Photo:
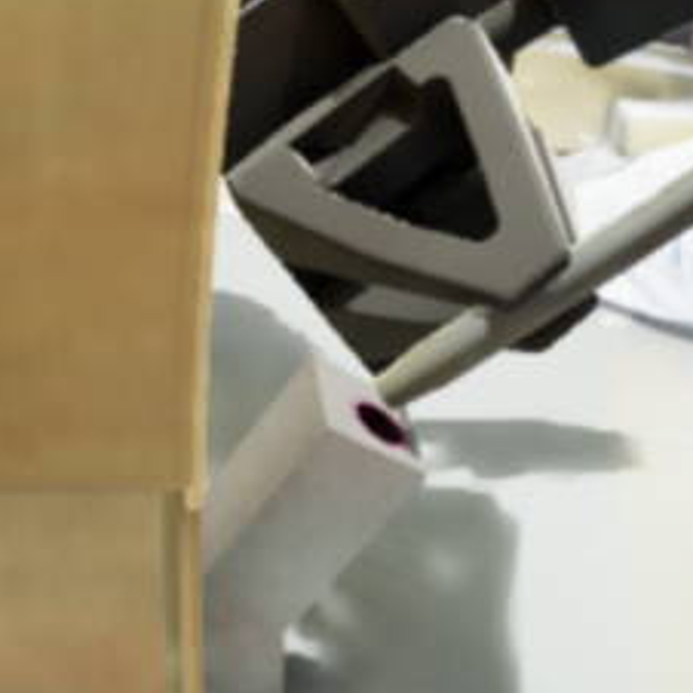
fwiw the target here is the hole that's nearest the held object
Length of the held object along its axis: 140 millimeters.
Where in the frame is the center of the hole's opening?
[379, 423]

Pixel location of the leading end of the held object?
[383, 395]

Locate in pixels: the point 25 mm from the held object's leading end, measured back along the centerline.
[502, 320]

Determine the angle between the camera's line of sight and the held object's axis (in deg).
78

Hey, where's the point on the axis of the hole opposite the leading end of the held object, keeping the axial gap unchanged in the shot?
[393, 407]

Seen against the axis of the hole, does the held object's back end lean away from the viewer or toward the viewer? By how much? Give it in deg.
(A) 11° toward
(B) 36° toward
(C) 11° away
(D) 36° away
C

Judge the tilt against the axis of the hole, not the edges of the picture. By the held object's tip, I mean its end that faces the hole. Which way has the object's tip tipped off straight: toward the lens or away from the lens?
Toward the lens, by 11°.

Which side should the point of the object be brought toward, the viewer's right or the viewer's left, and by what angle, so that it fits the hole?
The viewer's right, 17°

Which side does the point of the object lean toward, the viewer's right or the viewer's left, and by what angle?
The viewer's left, 17°

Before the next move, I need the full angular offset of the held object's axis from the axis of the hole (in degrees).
20
